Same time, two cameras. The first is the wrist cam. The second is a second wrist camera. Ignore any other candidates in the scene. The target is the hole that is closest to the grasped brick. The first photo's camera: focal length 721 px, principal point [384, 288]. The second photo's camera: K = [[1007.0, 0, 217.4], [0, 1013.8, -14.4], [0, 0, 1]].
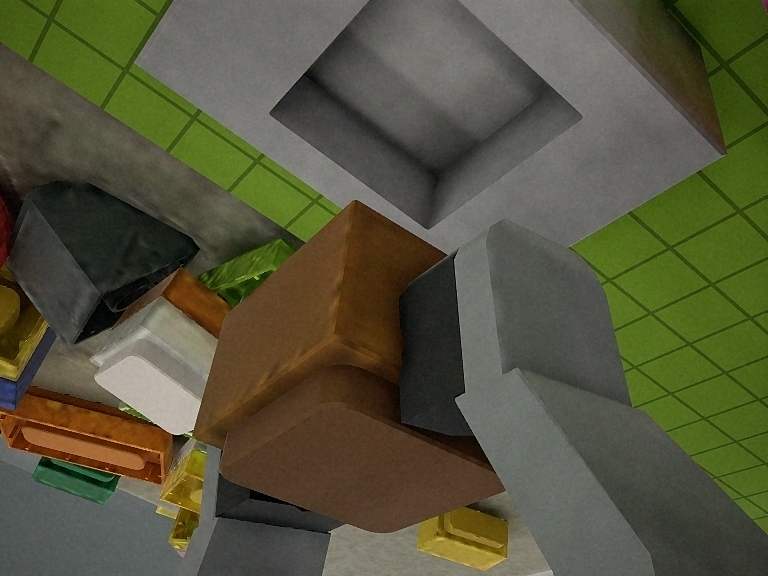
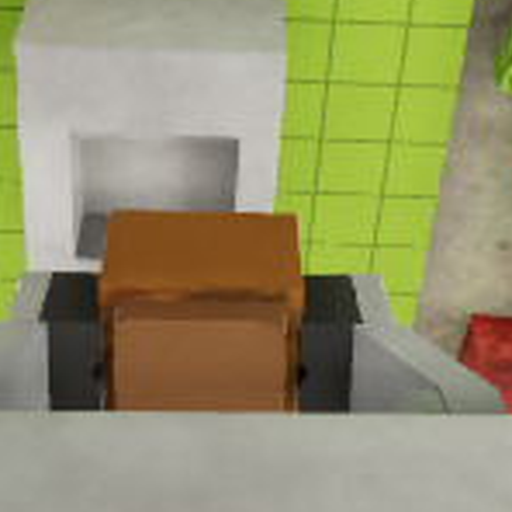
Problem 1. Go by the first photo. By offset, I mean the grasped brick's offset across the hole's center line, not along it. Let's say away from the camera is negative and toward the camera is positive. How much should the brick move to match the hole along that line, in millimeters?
+12.3 mm
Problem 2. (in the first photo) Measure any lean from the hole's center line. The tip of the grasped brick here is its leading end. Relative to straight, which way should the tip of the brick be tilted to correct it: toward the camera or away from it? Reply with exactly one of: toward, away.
away
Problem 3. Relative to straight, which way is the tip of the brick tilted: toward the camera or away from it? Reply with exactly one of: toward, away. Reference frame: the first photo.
toward
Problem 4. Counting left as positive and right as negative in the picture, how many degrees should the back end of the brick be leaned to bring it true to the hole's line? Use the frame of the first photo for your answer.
4°
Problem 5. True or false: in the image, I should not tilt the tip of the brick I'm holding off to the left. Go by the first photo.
True
